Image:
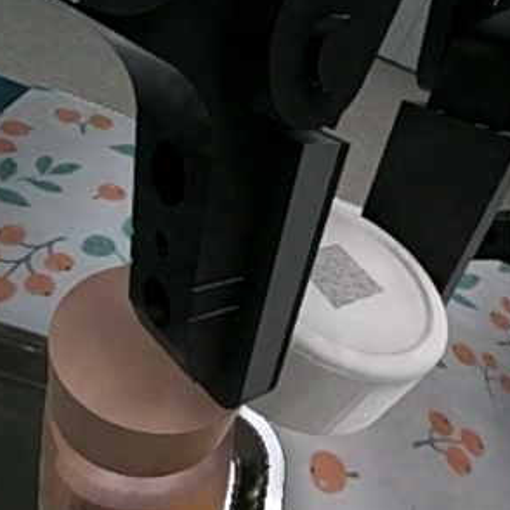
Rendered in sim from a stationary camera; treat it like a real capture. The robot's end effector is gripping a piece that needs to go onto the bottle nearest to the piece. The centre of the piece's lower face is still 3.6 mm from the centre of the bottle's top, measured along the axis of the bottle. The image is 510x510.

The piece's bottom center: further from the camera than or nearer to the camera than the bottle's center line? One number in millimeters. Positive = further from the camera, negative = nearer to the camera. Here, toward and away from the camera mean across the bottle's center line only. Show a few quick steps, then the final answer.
Bottom at (296, 336), bottle at (161, 337)
Gap along the axis ≈ 3.6 mm
Pushed straight on, it lands at (289, 347)
Its miss has a component of 45.4 px further from the camera
Scale that way ≈ 4.09 px/mm
Offset = 45.4 / 4.09 = 11.1 mm
Answer: 11.1
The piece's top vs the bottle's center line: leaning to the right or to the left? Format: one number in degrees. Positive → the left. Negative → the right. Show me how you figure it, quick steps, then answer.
Bottom at (296, 336)
10 mm back along its center line: (321, 302)
If it were straight, that would be at (318, 302)
The difference has a component of 2.7 px to the right
At about 5.71 px/mm, that's 2.7 / 5.71 = 0.5 mm
Its top leans asin(0.5 / 10) = 3° that way, so its bottom points to the left
Answer: -3
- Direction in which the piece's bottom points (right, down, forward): [-0.37, 0.62, 0.70]
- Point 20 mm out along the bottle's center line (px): (184, 256)
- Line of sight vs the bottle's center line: 38 degrees
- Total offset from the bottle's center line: 25.0 mm
